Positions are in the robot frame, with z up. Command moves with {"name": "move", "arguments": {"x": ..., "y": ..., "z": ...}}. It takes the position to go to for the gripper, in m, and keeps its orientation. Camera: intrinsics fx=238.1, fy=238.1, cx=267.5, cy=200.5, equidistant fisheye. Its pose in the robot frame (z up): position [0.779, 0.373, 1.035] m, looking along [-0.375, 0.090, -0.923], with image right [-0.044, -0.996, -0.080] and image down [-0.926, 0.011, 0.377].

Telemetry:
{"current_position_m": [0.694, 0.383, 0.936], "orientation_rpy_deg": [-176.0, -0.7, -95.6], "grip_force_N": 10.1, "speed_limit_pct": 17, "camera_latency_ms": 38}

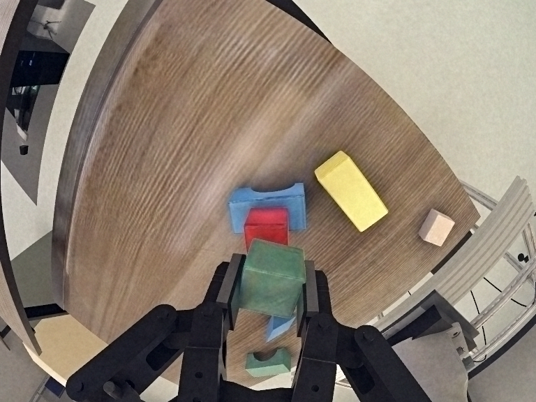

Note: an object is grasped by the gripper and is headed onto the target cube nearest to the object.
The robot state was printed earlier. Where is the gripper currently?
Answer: [0.694, 0.383, 0.936]
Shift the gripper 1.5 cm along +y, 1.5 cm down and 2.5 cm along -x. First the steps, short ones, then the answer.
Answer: Now at [0.694, 0.383, 0.936]
Move by [-0.025, 0.015, -0.015]
x: 0.694 - 0.025 = 0.669
y: 0.383 + 0.015 = 0.398
z: 0.936 - 0.015 = 0.921
So: {"name": "move", "arguments": {"x": 0.669, "y": 0.398, "z": 0.921}}
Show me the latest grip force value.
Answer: 10.1 N
